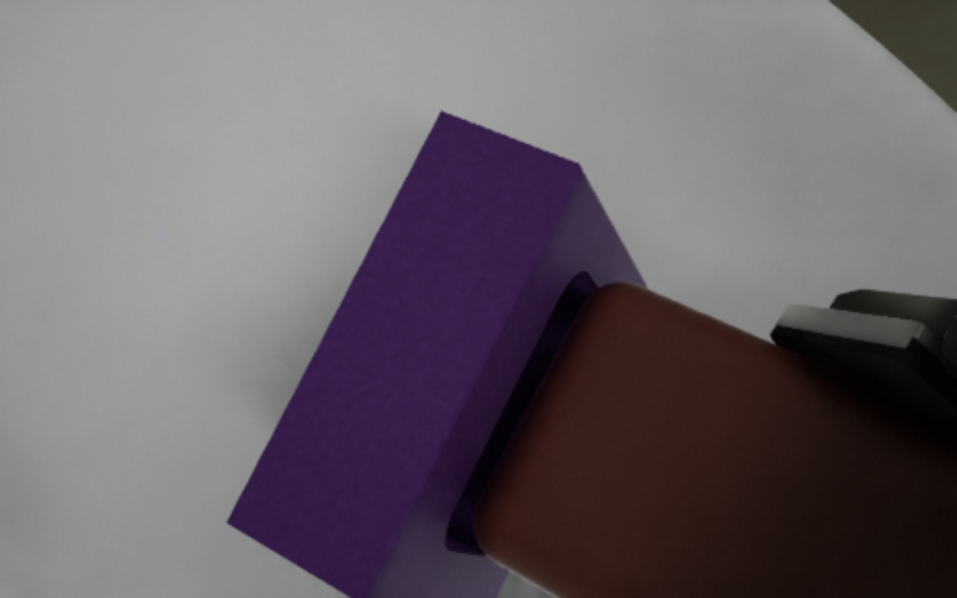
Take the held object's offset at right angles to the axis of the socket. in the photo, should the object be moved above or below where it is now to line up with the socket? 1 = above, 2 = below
2
